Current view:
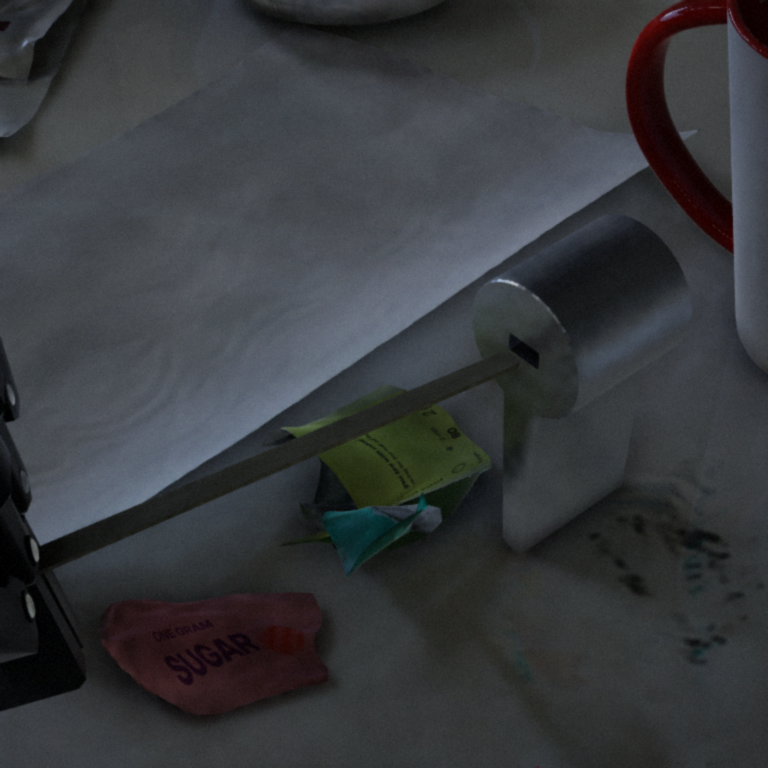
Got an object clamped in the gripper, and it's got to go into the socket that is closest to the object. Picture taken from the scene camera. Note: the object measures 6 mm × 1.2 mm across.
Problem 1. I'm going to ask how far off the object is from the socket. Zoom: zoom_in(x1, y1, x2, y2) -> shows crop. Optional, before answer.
zoom_in(430, 310, 580, 460)
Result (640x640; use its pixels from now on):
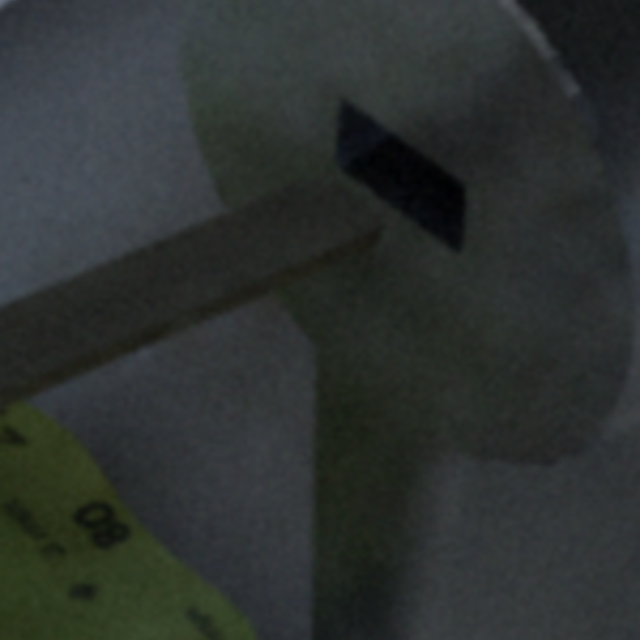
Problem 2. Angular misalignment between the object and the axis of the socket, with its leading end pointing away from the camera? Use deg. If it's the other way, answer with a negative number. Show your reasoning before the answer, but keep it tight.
Leading end at x=355, y=205
20 mm back along its center line: x=102, y=313
If it were straight, that would be at x=89, y=368
The difference has a component of 33.0 px towards the camera
At about 9.41 px/mm, that's 33.0 / 9.41 = 3.5 mm
Its tail end leans asin(3.5 / 20) = 10° that way, so its leading end points away from the camera
Answer: 10
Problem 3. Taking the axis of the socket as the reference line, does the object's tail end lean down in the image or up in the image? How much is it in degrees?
Up, 6 degrees
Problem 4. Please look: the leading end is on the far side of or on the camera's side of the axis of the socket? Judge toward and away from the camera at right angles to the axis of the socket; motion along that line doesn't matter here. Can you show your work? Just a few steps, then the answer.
Leading end at x=355, y=205, socket at x=400, y=175
Gap along the axis ≈ 1.6 mm
Pushed straight in, it lands at x=376, y=193
Its miss has a component of 29.6 px away from the camera
Scale that way ≈ 9.85 px/mm
Offset = 29.6 / 9.85 = 3.0 mm
Answer: Far side
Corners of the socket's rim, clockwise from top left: x=339, y=95, x=467, y=186, x=461, y=256, x=335, y=165
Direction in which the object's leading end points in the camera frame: [0.72, -0.30, 0.62]
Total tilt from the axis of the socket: 12 degrees
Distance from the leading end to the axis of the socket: 3.0 mm
